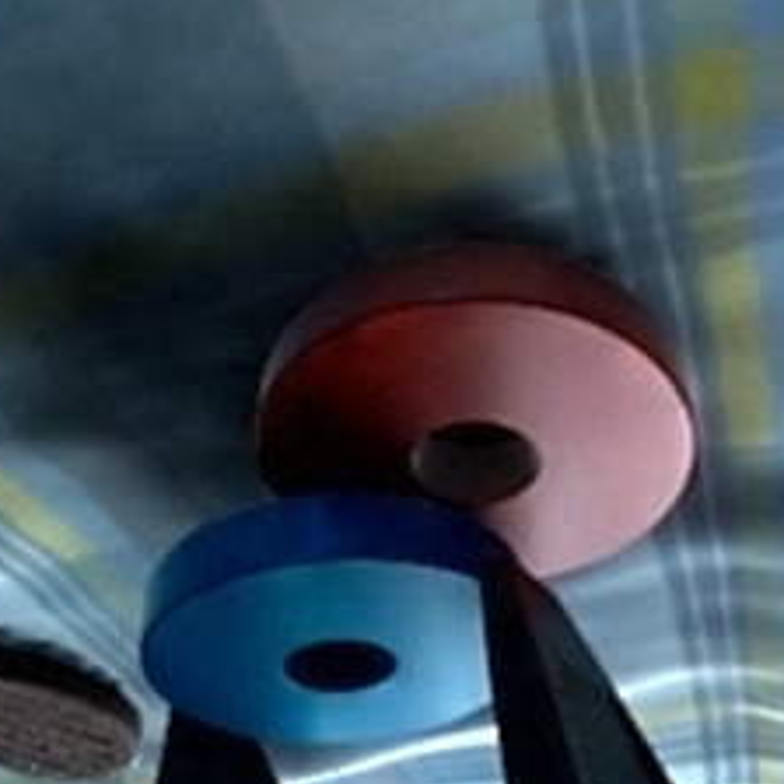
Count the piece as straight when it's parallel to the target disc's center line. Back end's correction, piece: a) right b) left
b
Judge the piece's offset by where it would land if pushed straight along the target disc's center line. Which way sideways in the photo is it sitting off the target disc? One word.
left
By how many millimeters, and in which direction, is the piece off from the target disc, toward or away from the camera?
22.4 mm away from the camera
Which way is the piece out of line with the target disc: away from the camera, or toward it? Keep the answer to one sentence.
It is out of line away from the camera.
